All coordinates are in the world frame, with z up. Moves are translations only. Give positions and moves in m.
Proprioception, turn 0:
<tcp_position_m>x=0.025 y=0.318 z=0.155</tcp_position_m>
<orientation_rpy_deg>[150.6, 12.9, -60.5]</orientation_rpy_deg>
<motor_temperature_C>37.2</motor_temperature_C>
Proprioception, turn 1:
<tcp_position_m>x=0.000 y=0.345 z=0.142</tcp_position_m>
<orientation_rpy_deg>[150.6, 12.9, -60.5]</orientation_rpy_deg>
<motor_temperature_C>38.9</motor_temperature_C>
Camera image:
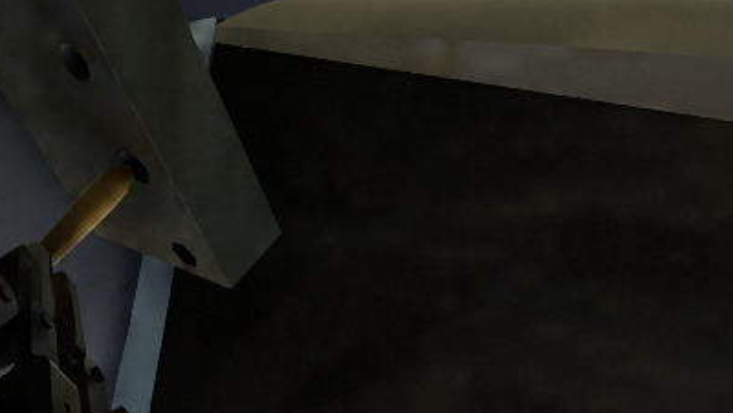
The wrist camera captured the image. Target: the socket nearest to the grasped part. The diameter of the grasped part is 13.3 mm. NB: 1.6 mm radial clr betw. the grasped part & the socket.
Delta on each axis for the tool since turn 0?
x=-0.025 y=0.027 z=-0.013
